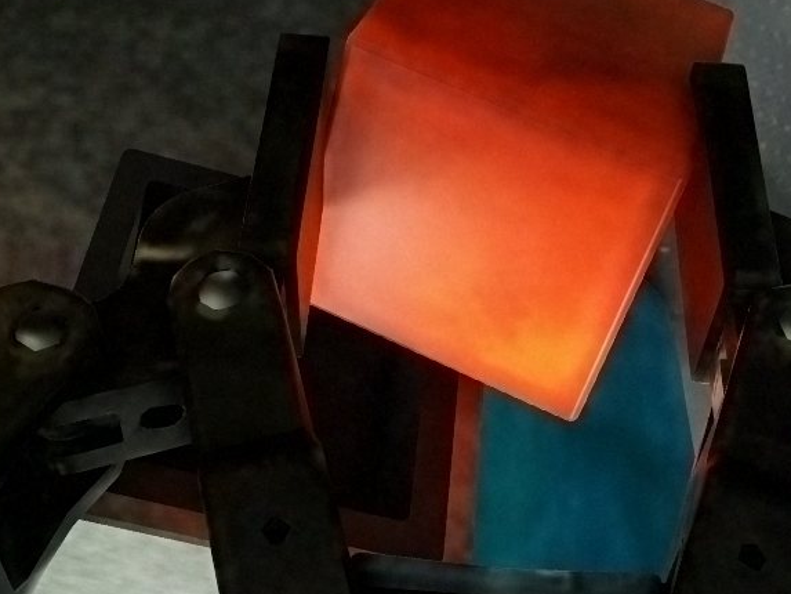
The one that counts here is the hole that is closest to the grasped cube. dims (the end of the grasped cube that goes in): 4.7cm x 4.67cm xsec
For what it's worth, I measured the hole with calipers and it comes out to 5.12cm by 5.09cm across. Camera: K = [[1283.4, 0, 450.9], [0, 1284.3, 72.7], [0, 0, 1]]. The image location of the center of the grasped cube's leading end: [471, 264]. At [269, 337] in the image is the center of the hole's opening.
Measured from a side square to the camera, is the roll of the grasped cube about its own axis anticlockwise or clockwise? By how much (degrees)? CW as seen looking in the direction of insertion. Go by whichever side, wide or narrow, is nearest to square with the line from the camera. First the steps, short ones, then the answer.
Across its leading end, its midline runs from [339, 206] to [607, 323]
Square to the camera, that would run from [335, 212] to [609, 316]
So it's rolled about 4° clockwise
Answer: Clockwise, 4 degrees
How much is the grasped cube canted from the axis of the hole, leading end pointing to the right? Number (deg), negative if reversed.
4
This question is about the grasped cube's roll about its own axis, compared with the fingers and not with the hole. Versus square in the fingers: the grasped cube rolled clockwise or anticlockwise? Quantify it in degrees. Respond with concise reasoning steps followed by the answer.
Across its leading end, its midline runs from [339, 206] to [607, 323]
Square in the fingers, that would run from [328, 233] to [610, 293]
So it's rolled about 17° clockwise
Answer: Clockwise, 17 degrees
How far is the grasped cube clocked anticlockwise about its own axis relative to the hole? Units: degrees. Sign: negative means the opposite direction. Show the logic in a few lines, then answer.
Across its leading end, its midline runs from [339, 206] to [607, 323]
Matched to the hole, that would run from [328, 232] to [610, 295]
So it's rolled about 16° clockwise
Answer: -16
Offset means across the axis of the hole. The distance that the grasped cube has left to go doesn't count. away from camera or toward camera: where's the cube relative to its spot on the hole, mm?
away from camera, 17.5 mm
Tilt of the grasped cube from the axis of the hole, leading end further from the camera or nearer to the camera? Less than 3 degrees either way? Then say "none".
Nearer
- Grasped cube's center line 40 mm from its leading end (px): [545, 65]
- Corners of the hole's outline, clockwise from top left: [149, 178], [438, 252], [408, 522], [58, 443]
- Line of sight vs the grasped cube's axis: 49 degrees
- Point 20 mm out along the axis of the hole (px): [295, 261]
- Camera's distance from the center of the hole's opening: 20.8 cm
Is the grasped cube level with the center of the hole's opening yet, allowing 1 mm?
No
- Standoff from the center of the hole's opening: 15.0 mm
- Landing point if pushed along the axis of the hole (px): [444, 317]
